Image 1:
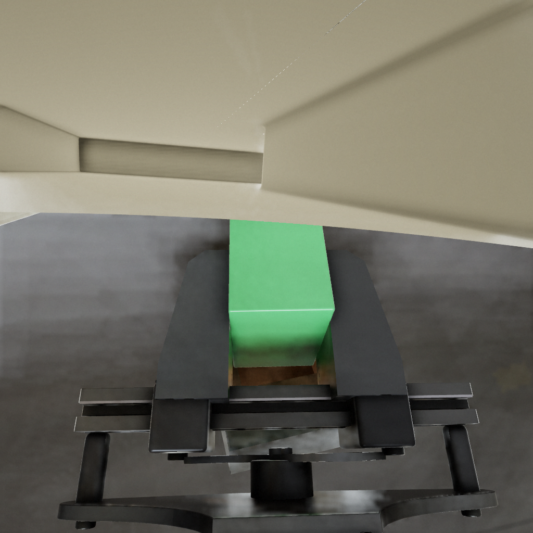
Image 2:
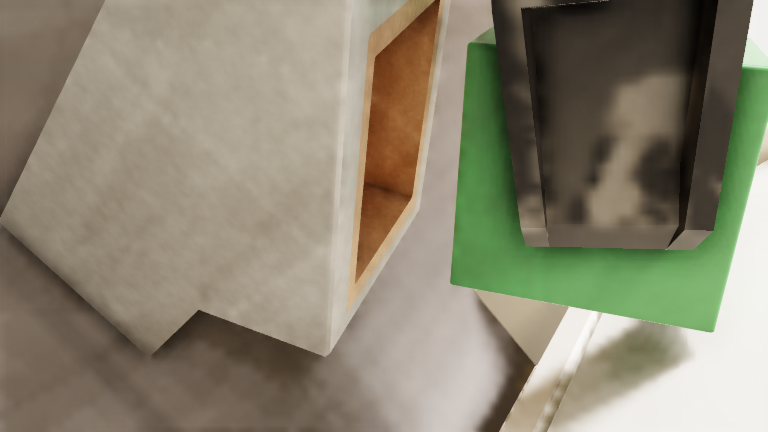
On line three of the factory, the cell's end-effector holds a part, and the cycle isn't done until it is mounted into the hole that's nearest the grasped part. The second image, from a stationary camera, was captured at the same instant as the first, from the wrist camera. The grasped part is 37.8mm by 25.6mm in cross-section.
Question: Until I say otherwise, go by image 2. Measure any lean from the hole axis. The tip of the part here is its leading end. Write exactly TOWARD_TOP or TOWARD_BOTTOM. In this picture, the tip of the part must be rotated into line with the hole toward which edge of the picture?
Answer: TOWARD_TOP
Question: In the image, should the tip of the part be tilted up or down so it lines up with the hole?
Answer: up
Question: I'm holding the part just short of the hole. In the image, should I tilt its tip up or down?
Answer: Up
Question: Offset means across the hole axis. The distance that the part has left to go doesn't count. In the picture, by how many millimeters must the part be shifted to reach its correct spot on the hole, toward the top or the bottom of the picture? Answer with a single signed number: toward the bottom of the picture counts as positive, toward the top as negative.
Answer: +2.4 mm
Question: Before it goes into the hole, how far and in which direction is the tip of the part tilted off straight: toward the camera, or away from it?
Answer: 1.8° away from the camera
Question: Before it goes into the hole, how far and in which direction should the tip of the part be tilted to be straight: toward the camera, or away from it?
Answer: 1.8° toward the camera
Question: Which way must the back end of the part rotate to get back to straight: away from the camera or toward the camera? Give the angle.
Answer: Away from the camera, 1.8°
